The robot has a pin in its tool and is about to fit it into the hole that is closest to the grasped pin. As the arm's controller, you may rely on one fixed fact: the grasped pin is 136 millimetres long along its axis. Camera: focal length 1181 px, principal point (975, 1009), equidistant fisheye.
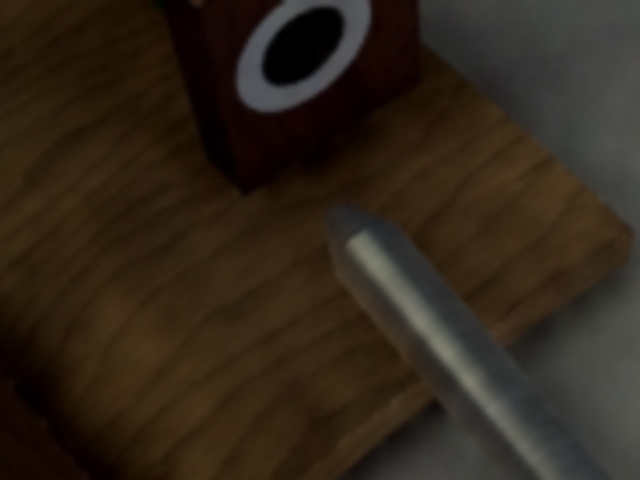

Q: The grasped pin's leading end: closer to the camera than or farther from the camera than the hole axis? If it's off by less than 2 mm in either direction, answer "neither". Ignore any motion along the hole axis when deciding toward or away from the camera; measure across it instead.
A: closer

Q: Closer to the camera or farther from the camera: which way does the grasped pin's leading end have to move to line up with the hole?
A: farther

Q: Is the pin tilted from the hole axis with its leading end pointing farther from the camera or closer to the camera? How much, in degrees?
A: 1 degree farther

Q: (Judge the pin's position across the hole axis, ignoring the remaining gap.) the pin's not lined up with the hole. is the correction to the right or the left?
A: to the right

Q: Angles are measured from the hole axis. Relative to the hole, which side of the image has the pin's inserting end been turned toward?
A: Right

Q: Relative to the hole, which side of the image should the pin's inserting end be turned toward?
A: Left
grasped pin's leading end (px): (335, 212)
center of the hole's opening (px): (303, 46)
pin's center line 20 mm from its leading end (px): (421, 315)
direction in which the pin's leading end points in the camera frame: [-0.62, -0.74, -0.26]

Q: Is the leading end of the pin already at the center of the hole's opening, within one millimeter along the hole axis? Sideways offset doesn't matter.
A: no
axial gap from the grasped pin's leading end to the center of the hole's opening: 31.0 mm
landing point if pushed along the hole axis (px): (209, 92)
